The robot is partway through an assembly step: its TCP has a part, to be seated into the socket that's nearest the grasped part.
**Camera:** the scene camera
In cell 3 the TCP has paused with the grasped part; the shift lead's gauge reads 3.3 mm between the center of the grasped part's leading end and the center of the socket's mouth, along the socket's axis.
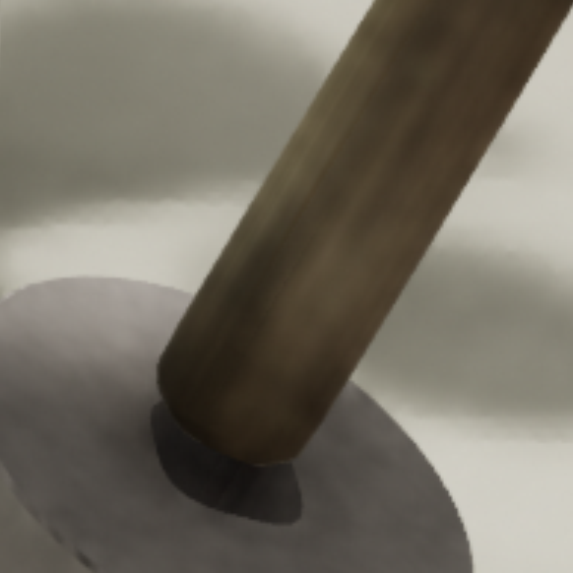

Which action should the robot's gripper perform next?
Swing the part's back end 11 degrees toward the viewer, pivoting on its leading end. Move the part 0.3 cm to the right. Then push it straight in.
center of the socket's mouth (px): (226, 461)
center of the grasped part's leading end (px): (215, 429)
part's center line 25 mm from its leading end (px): (320, 256)
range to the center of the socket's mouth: 42.5 cm
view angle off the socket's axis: 58 degrees
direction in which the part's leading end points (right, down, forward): [-0.51, 0.82, 0.28]
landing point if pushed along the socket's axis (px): (203, 449)
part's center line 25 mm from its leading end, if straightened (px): (312, 271)
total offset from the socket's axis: 0.3 cm
